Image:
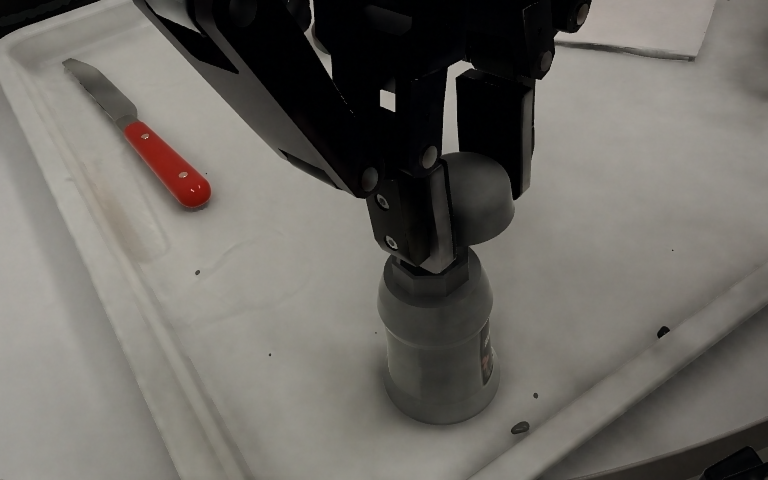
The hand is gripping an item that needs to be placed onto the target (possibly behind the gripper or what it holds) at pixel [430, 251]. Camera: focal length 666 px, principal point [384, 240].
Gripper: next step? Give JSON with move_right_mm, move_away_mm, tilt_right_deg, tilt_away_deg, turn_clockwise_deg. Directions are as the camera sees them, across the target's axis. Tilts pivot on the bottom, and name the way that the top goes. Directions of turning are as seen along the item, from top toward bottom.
{"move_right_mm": -10.0, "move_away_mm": -1.6, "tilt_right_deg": 2, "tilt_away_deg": -2, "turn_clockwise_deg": 0}

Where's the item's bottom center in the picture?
[460, 209]

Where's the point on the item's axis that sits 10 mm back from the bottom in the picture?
[458, 183]

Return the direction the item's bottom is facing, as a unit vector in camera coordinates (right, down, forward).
[0.14, 0.72, 0.68]

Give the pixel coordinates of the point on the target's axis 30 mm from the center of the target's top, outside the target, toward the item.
[423, 176]

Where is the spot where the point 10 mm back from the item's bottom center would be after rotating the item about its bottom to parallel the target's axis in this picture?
[459, 183]

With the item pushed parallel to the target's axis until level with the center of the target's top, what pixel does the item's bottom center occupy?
[462, 245]
